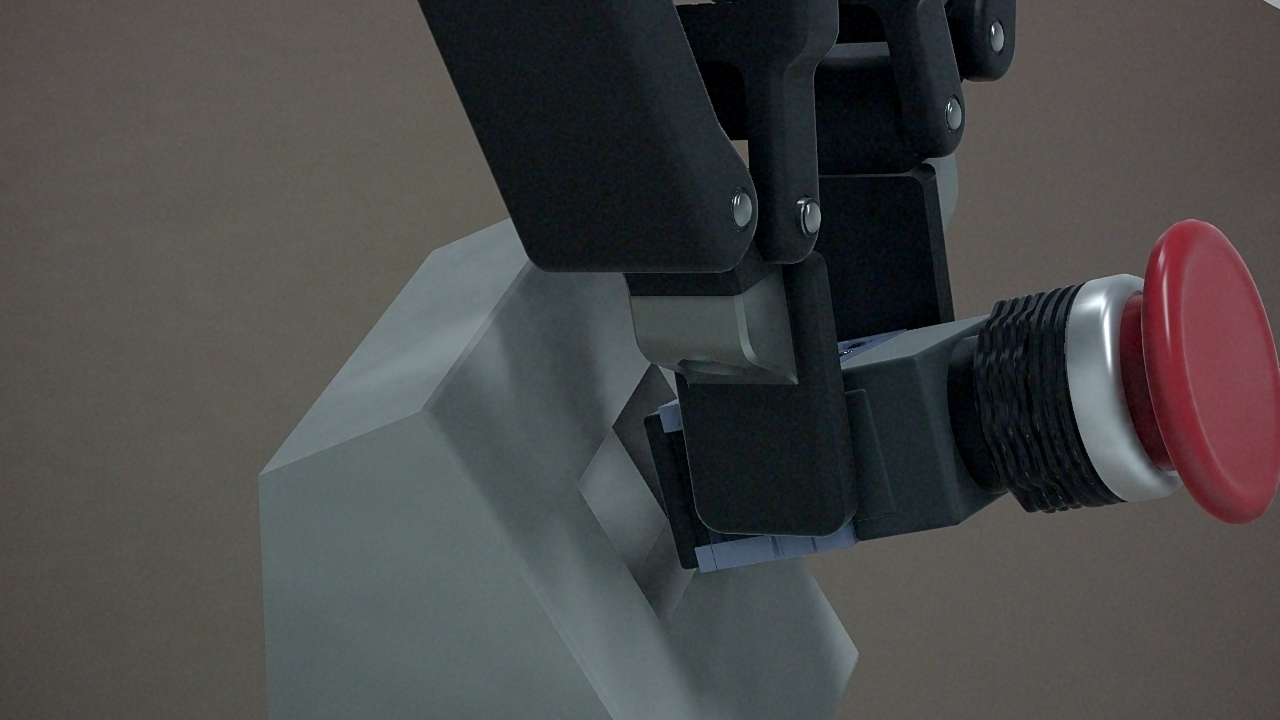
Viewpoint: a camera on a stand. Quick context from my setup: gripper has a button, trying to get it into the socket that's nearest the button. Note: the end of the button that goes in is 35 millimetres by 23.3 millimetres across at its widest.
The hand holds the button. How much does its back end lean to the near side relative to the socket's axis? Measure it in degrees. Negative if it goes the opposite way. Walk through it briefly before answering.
If it were straight, the button would be seen about 62° from end-on
It's seen about 61° from end-on
Its back end leans 62 - 61 = 1° to the near side, so its leading end points to the far side
=> 1
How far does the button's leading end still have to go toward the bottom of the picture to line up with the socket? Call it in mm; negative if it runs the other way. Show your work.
Leading end at (716, 465), socket at (659, 490)
Gap along the axis ≈ 9.9 mm
Pushed straight in, it lands at (658, 487)
Its miss has a component of 3.0 px toward the top of the picture
Scale that way ≈ 7.08 px/mm
Offset = 3.0 / 7.08 = 0.4 mm
=> 0.4
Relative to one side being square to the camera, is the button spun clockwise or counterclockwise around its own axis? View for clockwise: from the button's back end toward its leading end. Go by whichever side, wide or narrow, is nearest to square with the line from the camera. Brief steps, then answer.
Across its leading end, its midline runs from (697, 391) to (736, 540)
Square to the camera, that would run from (702, 389) to (731, 542)
So it's rolled about 8° counterclockwise
=> counterclockwise
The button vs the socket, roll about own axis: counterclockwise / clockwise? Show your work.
Across its leading end, its midline runs from (697, 391) to (736, 540)
Matched to the socket, that would run from (687, 400) to (745, 530)
So it's rolled about 18° clockwise
=> clockwise
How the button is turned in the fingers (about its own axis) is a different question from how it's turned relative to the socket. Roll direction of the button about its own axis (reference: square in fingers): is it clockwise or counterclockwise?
clockwise
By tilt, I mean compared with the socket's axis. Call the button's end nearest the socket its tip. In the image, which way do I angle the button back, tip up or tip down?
Tip down
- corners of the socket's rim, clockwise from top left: (653, 358), (735, 494), (664, 628), (576, 485)
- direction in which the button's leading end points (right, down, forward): [-0.85, 0.18, 0.49]
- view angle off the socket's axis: 61 deg
